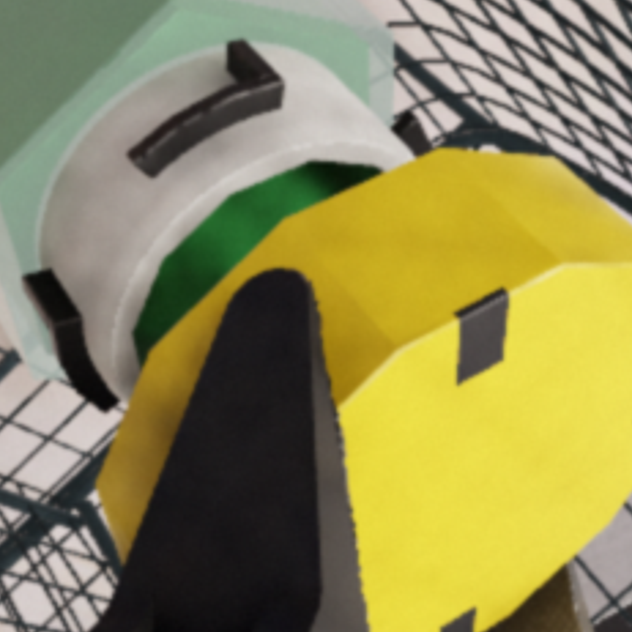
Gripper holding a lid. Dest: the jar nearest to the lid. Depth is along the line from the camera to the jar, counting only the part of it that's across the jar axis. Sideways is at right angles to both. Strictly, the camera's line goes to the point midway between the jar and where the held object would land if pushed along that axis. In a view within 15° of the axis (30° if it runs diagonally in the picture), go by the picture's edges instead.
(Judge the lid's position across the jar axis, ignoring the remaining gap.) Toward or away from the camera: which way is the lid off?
Toward the camera
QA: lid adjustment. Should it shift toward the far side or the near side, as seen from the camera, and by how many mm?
Far side, 4.8 mm
